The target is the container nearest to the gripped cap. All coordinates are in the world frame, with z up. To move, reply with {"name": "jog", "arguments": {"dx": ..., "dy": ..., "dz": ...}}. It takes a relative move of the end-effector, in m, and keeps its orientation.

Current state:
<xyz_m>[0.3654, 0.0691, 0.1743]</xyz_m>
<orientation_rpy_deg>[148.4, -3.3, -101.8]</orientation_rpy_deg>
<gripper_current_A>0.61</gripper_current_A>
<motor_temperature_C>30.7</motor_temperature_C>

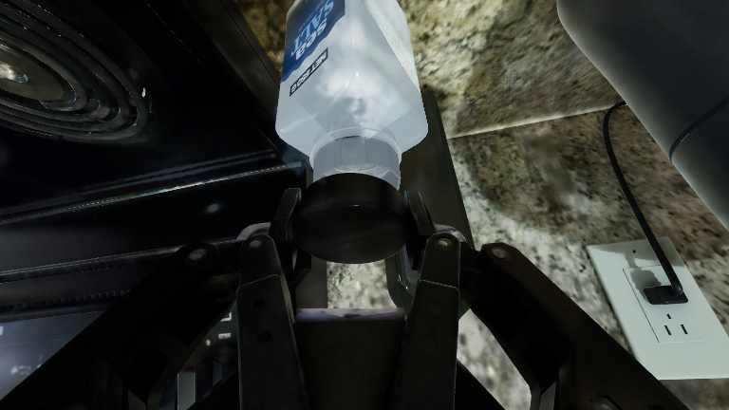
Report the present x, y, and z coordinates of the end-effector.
[0.3654, 0.0691, 0.1743]
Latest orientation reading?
[148.4, -3.3, -101.8]
